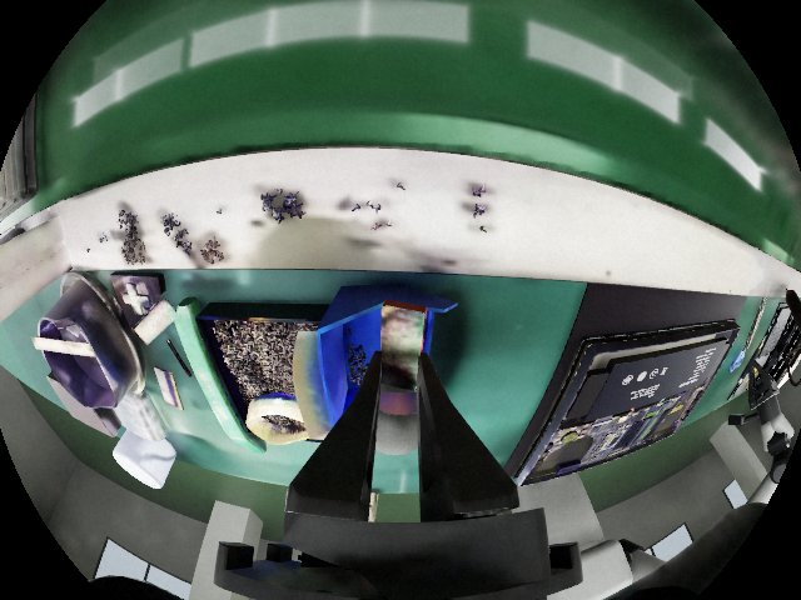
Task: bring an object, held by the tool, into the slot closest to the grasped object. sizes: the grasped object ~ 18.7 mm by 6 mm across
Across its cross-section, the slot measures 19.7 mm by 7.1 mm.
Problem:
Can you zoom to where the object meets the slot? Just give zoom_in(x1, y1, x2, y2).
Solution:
zoom_in(320, 280, 470, 430)
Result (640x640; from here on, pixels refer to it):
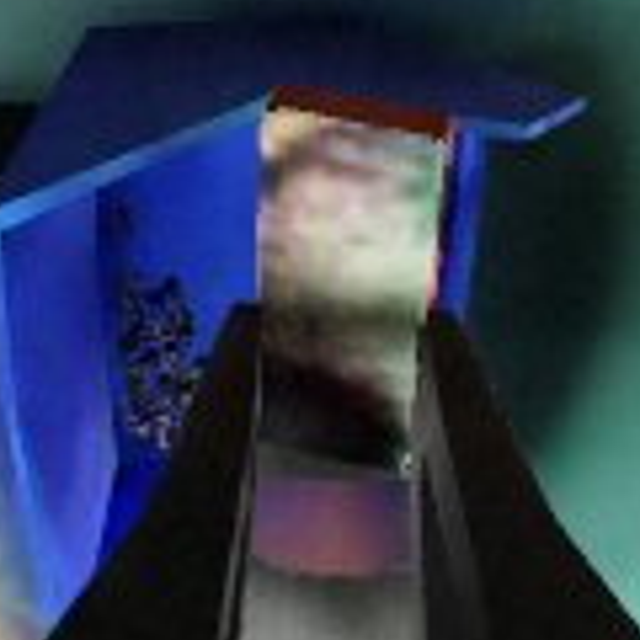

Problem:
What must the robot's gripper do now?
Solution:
Turn the object 18° counterclockwise, as seen from its rear end. Then slide it straight in.

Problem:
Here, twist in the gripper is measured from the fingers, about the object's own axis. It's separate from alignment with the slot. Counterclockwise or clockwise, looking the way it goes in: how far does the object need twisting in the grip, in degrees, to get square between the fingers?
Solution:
counterclockwise, 16 degrees

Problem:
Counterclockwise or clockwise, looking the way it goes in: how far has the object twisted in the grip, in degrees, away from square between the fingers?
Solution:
clockwise, 16 degrees
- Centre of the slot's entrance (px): (334, 458)
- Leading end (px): (334, 444)
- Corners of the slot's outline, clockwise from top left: (253, 436), (411, 439), (416, 480), (252, 477)
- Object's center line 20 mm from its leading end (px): (343, 320)
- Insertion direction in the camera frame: [-0.07, 0.88, 0.47]
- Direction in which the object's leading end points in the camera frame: [-0.05, 0.87, 0.49]
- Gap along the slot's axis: 2 mm
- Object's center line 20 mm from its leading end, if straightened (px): (347, 318)
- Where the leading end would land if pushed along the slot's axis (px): (333, 457)
